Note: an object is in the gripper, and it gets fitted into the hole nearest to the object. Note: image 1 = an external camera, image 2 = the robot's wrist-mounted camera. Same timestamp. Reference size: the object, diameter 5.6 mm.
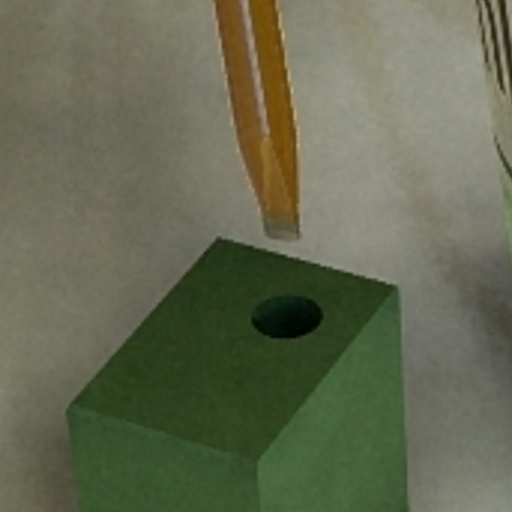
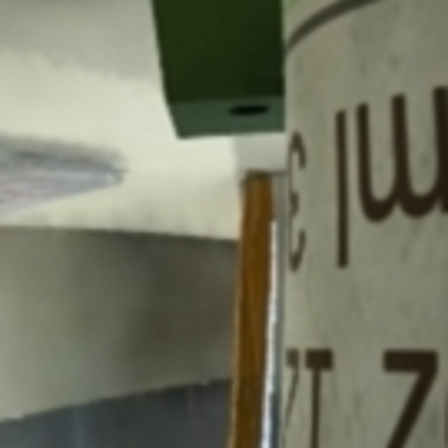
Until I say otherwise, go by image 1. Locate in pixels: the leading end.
(282, 235)
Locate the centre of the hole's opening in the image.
(286, 316)
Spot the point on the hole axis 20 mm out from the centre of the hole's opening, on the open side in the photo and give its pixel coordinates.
(274, 140)
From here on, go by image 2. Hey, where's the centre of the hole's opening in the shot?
(248, 110)
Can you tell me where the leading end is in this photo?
(259, 170)
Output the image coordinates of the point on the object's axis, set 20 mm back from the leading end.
(255, 292)
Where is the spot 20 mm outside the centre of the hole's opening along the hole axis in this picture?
(262, 231)
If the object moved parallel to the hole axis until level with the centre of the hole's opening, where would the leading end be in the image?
(251, 110)
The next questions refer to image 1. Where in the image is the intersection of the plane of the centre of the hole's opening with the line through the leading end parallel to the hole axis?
(288, 321)
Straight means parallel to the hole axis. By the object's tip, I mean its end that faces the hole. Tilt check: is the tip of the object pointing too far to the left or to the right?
right
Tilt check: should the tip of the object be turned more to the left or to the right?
left
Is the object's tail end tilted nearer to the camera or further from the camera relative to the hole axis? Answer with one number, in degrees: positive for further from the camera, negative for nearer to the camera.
7
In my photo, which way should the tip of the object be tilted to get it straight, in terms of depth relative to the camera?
Away from the camera
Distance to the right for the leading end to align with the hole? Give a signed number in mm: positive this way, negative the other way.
0
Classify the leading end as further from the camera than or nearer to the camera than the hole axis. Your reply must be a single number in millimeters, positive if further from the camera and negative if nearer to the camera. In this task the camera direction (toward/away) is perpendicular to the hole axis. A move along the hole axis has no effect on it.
-1
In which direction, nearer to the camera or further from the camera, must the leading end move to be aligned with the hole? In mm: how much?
Further, 1 mm
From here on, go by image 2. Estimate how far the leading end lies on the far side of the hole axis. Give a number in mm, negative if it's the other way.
1
